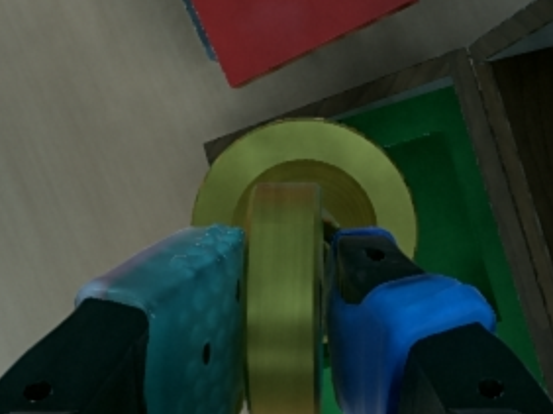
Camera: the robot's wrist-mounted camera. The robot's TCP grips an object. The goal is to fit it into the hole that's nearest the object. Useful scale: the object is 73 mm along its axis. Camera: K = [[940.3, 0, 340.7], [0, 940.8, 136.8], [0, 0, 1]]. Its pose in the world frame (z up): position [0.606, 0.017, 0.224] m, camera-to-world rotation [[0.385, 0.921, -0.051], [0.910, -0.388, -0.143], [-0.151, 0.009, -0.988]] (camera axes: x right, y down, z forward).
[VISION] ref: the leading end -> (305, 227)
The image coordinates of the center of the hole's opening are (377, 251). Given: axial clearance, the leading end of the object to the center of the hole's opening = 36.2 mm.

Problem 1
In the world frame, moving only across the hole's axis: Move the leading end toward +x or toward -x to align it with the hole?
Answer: +x
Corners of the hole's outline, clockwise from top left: (256, 184), (444, 127), (503, 321), (312, 373)
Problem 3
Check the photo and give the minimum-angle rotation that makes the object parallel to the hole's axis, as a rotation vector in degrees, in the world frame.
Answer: [7, -6, 0]
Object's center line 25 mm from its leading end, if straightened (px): (275, 243)
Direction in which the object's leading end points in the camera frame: [0.00, -0.05, 1.00]
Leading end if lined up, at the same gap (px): (354, 277)
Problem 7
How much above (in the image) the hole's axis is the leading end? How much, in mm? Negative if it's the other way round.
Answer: 9.0
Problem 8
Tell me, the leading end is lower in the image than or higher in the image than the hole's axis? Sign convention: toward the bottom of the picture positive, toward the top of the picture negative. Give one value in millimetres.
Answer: -9.0
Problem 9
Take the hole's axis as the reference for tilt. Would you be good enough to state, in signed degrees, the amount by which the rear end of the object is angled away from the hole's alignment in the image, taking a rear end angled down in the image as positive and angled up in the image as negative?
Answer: +3°
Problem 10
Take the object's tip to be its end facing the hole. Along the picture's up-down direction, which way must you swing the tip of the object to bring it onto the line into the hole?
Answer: Downward
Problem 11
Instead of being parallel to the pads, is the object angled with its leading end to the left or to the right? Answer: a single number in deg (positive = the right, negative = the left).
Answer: 0
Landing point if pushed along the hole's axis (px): (336, 210)
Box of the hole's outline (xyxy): [256, 127, 503, 373]
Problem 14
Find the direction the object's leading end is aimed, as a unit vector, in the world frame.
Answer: [-0.10, -0.12, -0.99]
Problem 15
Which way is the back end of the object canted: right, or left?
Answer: It's canted right.
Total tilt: 9°
